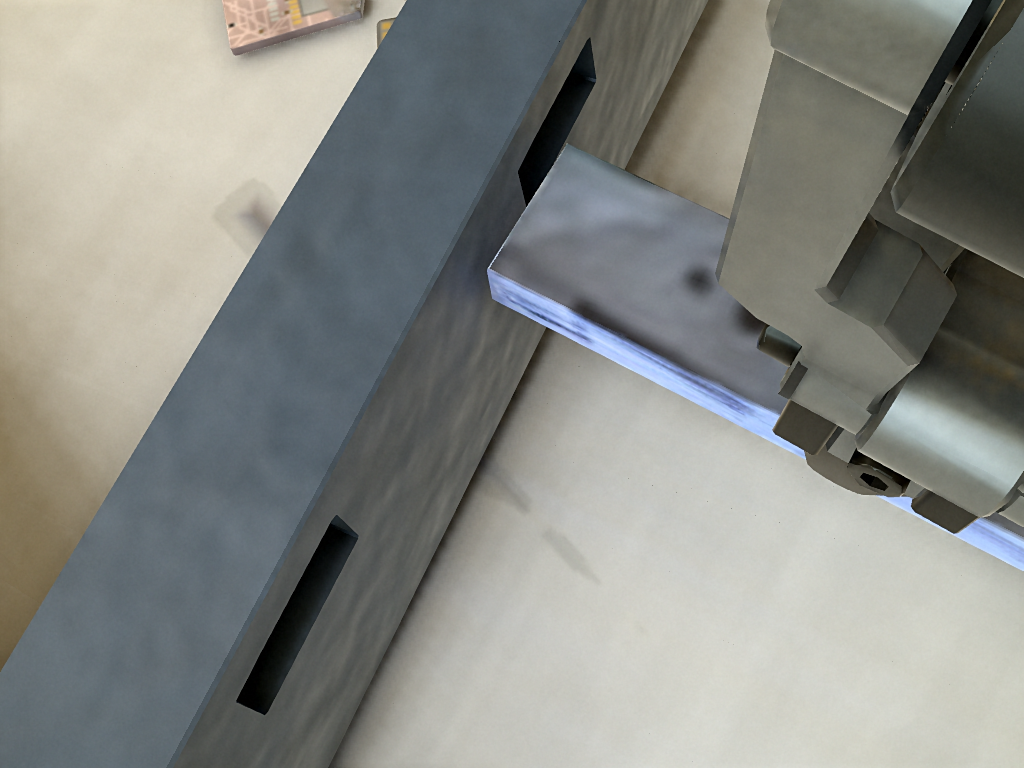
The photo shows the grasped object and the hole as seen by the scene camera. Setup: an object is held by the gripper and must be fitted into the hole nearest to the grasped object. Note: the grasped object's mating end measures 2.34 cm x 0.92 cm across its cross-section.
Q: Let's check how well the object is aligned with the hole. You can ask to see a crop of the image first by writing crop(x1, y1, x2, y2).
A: crop(270, 0, 860, 590)
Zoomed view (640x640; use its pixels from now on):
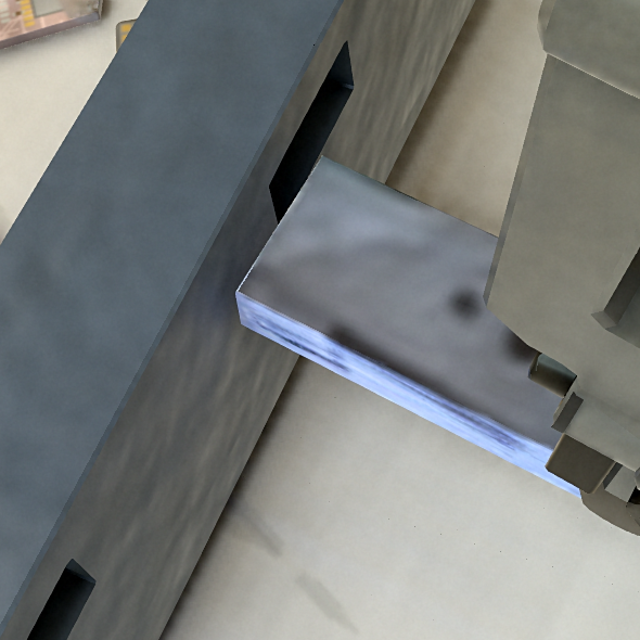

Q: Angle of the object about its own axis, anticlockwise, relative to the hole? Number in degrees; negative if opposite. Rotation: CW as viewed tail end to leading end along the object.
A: -1.4

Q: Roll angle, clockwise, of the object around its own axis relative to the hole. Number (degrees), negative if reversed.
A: 1.4

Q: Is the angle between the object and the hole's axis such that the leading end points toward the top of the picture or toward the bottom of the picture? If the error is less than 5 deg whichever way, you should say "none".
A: up

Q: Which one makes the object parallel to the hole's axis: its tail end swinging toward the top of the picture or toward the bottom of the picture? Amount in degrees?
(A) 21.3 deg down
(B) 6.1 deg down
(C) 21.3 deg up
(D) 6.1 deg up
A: D

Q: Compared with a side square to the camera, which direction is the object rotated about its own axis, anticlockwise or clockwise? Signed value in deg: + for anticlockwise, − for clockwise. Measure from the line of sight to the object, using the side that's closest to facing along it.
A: -26.9

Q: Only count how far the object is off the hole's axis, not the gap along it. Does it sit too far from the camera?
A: No.

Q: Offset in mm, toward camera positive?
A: 6.9 mm
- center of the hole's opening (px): x=313, y=133
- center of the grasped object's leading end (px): x=279, y=237
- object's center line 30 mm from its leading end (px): x=490, y=334
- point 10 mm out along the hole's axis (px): x=383, y=154
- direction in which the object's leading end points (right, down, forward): [-0.86, -0.43, 0.28]
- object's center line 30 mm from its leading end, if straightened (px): x=500, y=310
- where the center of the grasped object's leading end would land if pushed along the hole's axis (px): x=264, y=233
